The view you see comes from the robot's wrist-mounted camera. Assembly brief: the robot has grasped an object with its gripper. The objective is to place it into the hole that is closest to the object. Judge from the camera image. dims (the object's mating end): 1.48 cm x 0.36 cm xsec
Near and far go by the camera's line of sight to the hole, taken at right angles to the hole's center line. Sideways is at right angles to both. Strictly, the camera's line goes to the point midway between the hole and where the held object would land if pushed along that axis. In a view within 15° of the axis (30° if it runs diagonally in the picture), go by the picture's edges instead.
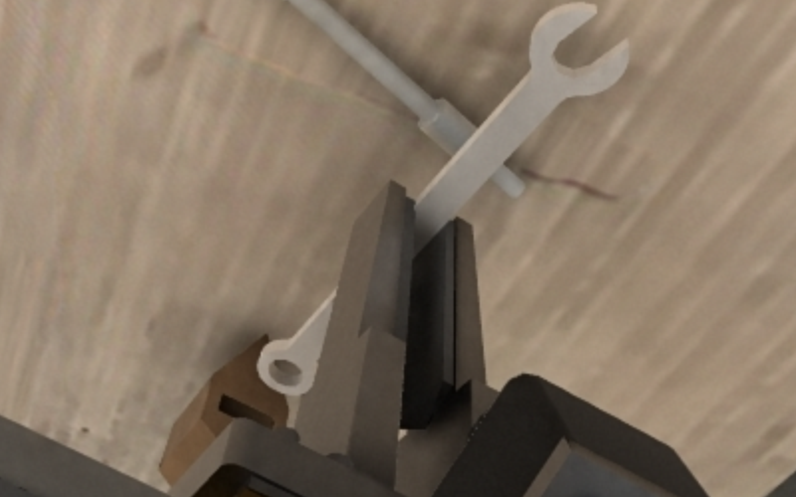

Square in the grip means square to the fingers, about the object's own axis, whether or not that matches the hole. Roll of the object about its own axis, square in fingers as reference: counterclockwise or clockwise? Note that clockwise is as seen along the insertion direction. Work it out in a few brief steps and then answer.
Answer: Across its leading end, its midline runs from [259, 373] to [288, 391]
Square in the fingers, that would run from [258, 375] to [289, 390]
So it's rolled about 7° clockwise
So: Clockwise
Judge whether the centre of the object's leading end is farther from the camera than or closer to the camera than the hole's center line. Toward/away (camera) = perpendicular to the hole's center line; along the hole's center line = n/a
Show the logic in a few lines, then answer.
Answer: Leading end at [273, 382], hole at [246, 414]
Gap along the axis ≈ 19.6 mm
Pushed straight in, it lands at [240, 421]
Its miss has a component of 9.2 px closer to the camera
Scale that way ≈ 3.2 px/mm
Offset = 9.2 / 3.2 = 2.9 mm
So: Closer
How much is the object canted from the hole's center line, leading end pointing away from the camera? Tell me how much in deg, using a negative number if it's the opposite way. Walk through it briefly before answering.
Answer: If it were straight, the object would be seen about 41° from end-on
It's seen about 40° from end-on
Its back end leans 41 - 40 = 1° closer to the camera, so its leading end points farther from the camera
So: 1
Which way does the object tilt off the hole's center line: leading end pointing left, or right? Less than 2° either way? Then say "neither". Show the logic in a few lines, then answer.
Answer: Leading end at [273, 382]
50 mm back along its center line: [376, 268]
If it were straight, that would be at [375, 266]
The difference has a component of 2.5 px right
At about 4.59 px/mm, that's 2.5 / 4.59 = 0.5 mm
Its back end leans asin(0.5 / 50) = 1° that way, so its leading end points left
So: neither
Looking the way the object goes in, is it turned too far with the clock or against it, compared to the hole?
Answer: With it
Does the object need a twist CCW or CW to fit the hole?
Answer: It needs a 7° twist CCW.
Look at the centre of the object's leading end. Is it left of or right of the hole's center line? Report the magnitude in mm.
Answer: Left, 0.1 mm
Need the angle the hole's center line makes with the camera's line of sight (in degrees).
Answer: 38°
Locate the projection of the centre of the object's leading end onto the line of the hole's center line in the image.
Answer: [280, 376]
